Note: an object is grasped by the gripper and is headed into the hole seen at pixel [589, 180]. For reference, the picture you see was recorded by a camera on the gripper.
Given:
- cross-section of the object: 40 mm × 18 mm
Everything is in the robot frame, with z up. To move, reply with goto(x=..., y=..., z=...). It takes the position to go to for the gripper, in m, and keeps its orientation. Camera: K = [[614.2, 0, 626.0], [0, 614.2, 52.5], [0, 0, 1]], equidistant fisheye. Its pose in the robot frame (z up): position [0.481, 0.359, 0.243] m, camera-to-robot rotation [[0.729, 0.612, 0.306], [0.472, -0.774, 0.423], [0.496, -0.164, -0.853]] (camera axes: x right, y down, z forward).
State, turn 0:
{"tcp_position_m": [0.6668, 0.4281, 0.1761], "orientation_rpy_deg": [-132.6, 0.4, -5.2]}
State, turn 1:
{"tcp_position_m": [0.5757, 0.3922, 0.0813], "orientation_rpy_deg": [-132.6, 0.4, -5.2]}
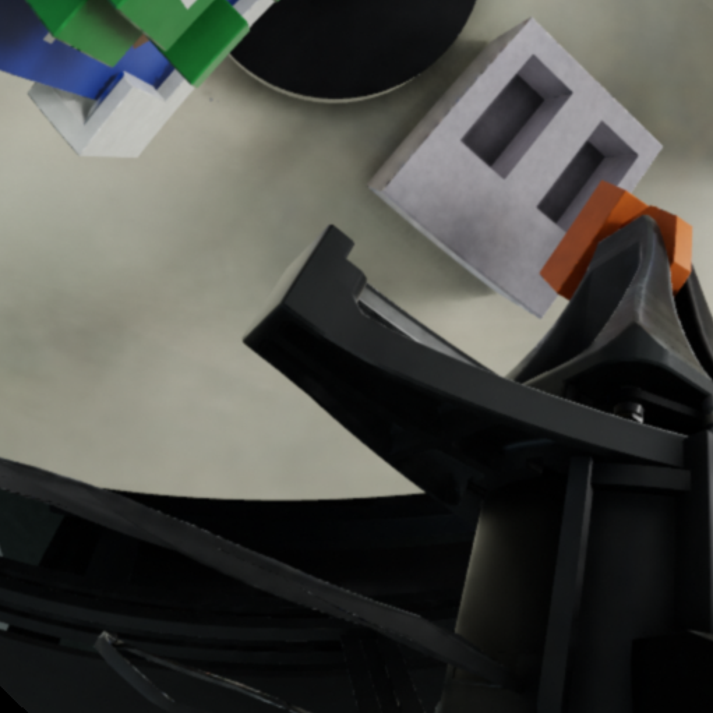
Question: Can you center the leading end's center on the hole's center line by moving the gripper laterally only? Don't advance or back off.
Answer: goto(x=0.5734, y=0.4151, z=0.0813)
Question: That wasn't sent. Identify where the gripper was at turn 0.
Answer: [0.6668, 0.4281, 0.1761]
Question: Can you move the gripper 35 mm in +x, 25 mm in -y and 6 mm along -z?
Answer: goto(x=0.6107, y=0.3672, z=0.0753)
